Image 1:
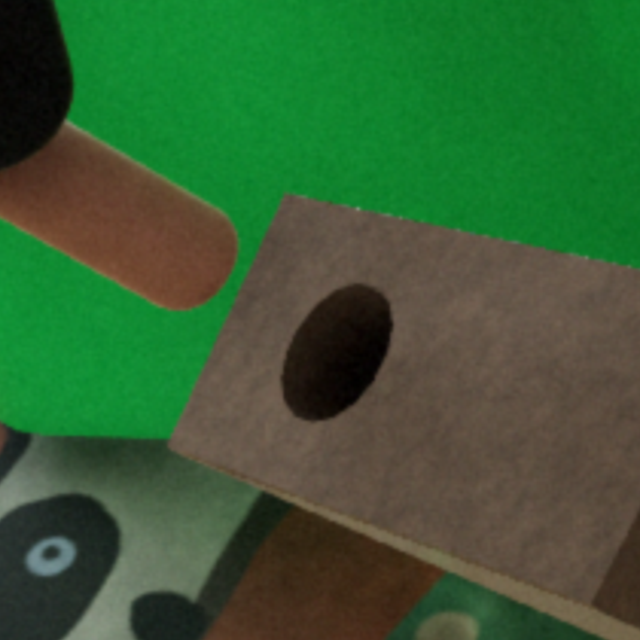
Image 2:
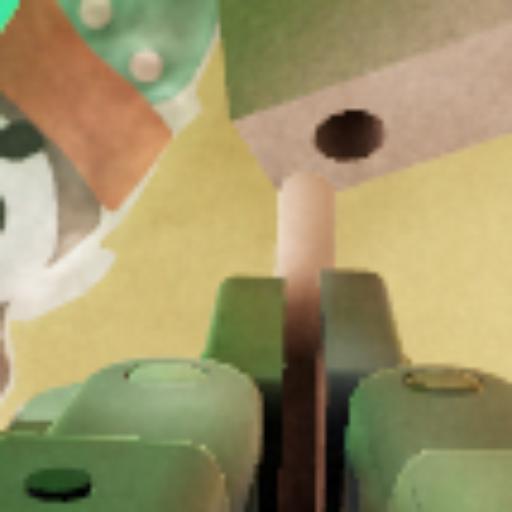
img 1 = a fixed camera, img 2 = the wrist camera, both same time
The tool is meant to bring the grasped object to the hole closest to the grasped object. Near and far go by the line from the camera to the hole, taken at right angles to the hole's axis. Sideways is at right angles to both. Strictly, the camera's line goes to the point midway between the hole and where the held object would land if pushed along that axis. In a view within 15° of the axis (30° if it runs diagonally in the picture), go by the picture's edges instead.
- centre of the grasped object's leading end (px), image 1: [215, 273]
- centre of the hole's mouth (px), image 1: [335, 352]
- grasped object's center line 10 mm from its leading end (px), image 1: [73, 192]
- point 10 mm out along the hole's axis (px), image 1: [199, 288]
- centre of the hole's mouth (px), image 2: [349, 136]
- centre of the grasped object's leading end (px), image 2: [308, 183]
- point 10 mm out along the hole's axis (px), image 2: [361, 207]
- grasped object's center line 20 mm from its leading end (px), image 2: [303, 337]
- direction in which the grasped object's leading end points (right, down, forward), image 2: [0.00, -0.78, 0.62]
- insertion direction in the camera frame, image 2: [-0.13, -0.80, 0.59]
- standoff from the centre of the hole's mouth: 6 mm
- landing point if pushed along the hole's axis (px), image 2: [302, 141]
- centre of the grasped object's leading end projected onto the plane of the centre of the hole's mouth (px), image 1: [294, 311]
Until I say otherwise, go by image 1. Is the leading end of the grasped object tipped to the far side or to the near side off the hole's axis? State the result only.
near side
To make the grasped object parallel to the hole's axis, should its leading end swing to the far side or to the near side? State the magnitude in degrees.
7° to the far side
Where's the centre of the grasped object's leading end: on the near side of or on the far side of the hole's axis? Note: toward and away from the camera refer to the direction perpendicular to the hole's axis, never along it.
far side
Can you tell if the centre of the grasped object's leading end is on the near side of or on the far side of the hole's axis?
far side
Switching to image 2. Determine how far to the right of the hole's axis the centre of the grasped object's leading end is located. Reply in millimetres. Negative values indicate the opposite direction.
-5
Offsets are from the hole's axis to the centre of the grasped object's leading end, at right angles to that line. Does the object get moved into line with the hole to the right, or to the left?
right
